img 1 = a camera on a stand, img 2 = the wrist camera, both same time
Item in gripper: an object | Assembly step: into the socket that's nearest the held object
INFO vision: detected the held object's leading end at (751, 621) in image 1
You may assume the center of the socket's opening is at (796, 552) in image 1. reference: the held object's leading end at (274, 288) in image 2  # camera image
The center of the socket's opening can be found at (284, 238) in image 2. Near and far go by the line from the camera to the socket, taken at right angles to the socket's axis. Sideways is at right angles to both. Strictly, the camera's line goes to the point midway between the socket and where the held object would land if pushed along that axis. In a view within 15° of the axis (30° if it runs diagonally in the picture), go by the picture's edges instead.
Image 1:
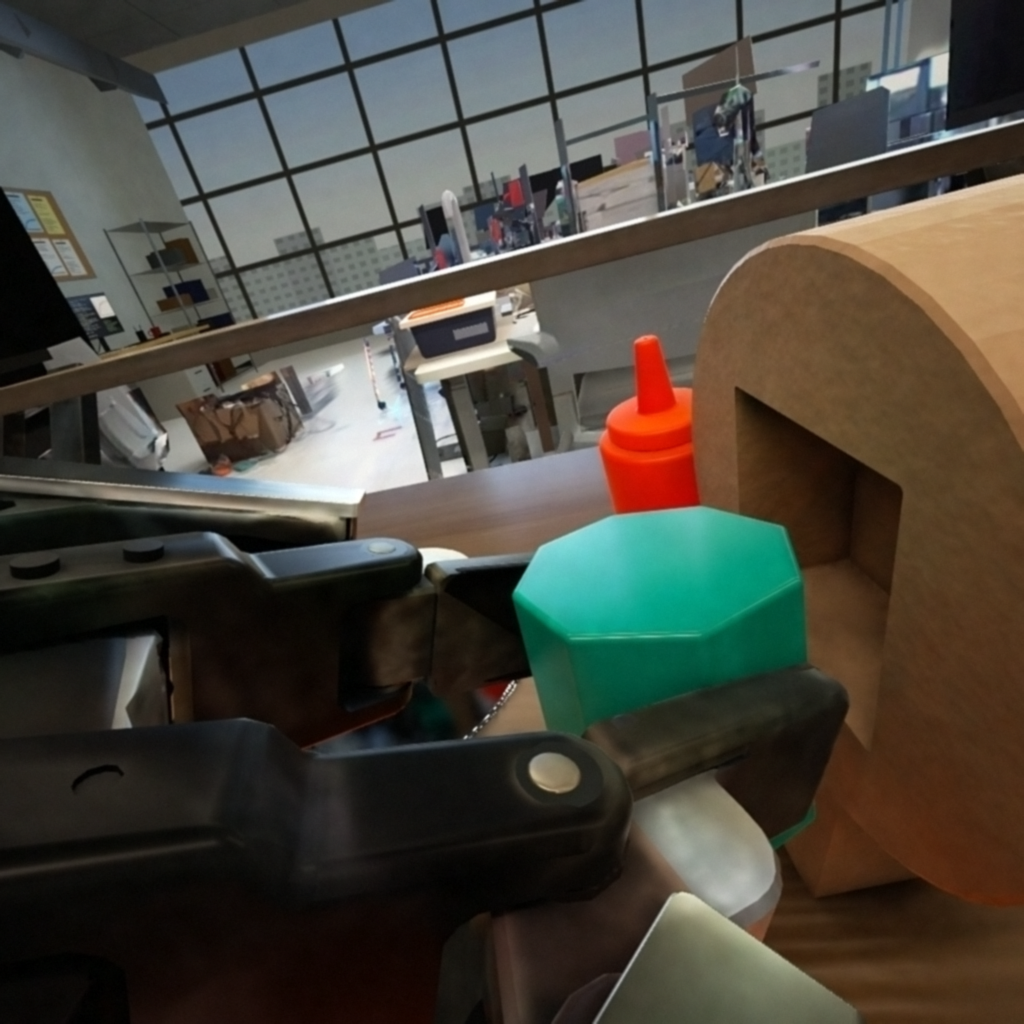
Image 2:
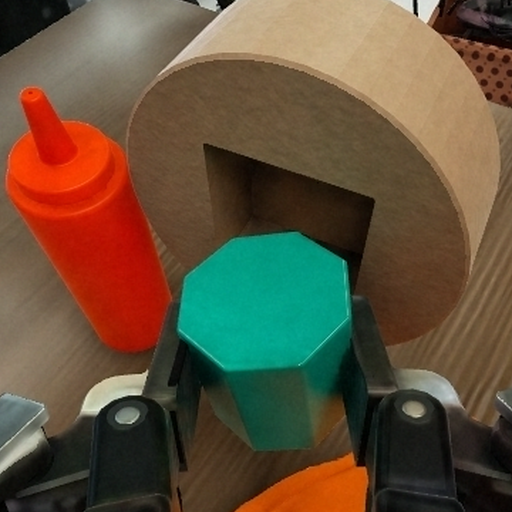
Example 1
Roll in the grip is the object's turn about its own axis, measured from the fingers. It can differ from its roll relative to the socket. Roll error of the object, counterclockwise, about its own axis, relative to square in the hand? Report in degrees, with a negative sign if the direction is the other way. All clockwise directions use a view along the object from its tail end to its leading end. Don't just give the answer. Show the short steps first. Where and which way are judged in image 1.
Across its leading end, its midline runs from (708, 603) to (801, 644)
Square in the fingers, that would run from (708, 598) to (801, 649)
So it's rolled about 7° counterclockwise
Answer: 7
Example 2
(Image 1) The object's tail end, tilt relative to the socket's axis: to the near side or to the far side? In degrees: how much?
23° to the near side
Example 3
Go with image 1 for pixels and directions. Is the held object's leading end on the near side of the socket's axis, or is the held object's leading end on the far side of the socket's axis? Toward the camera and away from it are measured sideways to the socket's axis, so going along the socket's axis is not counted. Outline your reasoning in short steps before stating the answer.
Image 1: leading end at (751, 621), socket at (796, 552)
Image 2: leading end at (274, 288), socket at (284, 238)
Let g be the gap along the axis, d the offset away from image 1's camera, and s the offset downward in image 1
s ≈ 9.1 mm
In image 1 it looks 9.8 mm out along the axis: 0.92 g + 0.39 d - 0.02 s = 9.8
In image 2 it looks 4.8 mm across the axis (right is positive): -0.48 d + 0.88 s = 4.8
Solving: g = 8.0 mm, d = 6.7 mm
Answer: Far side
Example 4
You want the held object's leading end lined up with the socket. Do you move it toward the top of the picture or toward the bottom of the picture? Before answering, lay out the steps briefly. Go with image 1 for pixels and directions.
Leading end at (751, 621), socket at (796, 552)
Gap along the axis ≈ 8.0 mm
Pushed straight in, it lands at (798, 611)
Its miss has a component of 57.7 px toward the bottom of the picture
Scale that way ≈ 6.34 px/mm
Offset = 57.7 / 6.34 = 9.1 mm
Answer: Up
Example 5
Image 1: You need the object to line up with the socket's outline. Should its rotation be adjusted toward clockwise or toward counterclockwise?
It should be adjusted toward clockwise.
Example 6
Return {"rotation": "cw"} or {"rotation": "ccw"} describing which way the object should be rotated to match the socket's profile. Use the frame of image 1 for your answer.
{"rotation": "cw"}
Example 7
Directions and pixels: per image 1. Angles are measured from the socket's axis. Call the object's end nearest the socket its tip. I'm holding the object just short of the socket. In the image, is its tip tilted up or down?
Up
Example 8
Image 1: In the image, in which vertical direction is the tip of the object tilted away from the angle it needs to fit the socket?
Up
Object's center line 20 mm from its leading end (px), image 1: (662, 677)
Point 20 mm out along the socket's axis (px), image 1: (672, 581)
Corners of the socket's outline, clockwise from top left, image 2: (202, 142), (375, 198), (349, 315), (219, 266)
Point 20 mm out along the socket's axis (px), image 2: (249, 295)
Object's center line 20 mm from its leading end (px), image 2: (276, 350)
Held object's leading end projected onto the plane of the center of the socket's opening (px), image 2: (287, 267)
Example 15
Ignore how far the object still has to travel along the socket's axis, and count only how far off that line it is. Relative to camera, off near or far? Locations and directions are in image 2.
Far
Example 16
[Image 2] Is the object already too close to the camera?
No
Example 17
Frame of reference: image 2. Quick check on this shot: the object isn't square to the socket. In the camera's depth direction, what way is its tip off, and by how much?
Away from the camera, 13°
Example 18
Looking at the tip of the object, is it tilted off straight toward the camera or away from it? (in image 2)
Away
